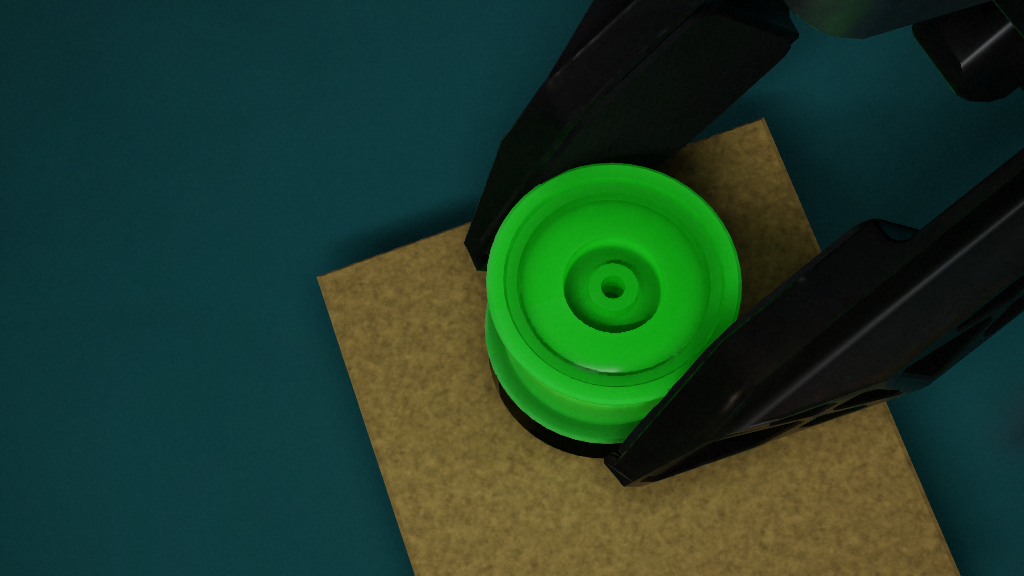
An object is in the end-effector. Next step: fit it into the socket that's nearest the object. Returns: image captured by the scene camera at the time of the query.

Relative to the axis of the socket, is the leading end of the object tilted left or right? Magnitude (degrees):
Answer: Left, 6.9°

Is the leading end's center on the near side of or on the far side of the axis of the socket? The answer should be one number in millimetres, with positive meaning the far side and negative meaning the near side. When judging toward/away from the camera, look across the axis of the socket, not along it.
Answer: -0.5

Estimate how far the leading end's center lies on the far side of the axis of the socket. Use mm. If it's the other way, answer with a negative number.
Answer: -0.5

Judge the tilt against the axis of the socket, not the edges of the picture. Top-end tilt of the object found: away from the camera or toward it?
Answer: The top end is tilted 4.1° toward the camera.

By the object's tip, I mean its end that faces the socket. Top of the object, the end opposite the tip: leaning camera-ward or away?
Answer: Camera-ward
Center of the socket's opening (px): (607, 343)
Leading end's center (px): (605, 328)
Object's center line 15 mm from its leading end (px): (611, 294)
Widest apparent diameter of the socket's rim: 241 px
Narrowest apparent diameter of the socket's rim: 224 px
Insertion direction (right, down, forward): [0.11, 0.37, 0.92]
